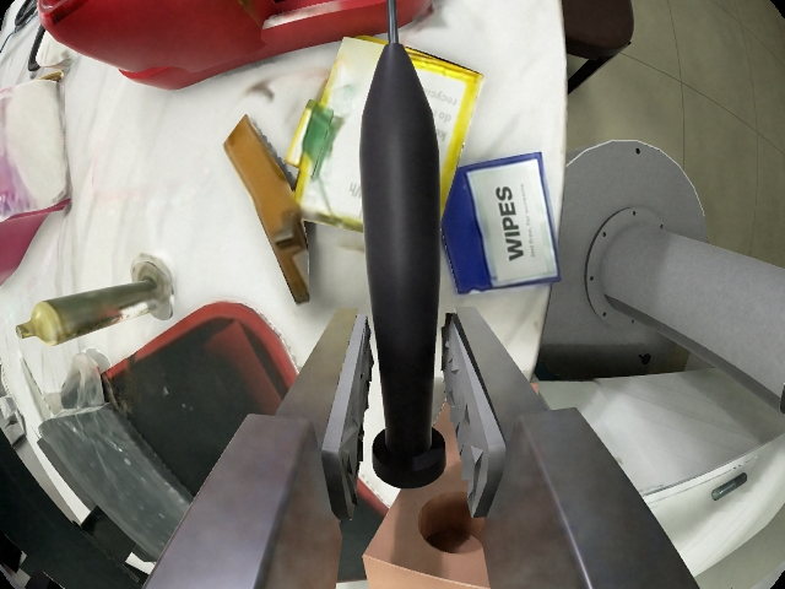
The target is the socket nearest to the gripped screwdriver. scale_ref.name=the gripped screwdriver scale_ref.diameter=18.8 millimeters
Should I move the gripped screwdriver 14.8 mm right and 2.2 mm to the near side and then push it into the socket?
Yes. It's already straight, so go ahead.
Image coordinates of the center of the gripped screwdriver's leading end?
(409,466)
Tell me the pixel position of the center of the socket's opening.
(458,520)
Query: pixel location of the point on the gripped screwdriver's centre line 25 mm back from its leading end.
(407,390)
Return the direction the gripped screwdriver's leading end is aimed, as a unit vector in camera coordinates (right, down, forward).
[0.05, 0.95, 0.31]
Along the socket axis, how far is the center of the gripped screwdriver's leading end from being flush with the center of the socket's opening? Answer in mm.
21.0 mm
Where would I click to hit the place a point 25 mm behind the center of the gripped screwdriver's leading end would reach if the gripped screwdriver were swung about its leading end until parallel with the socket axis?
(409,388)
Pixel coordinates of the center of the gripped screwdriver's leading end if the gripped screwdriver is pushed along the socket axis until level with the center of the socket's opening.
(408,511)
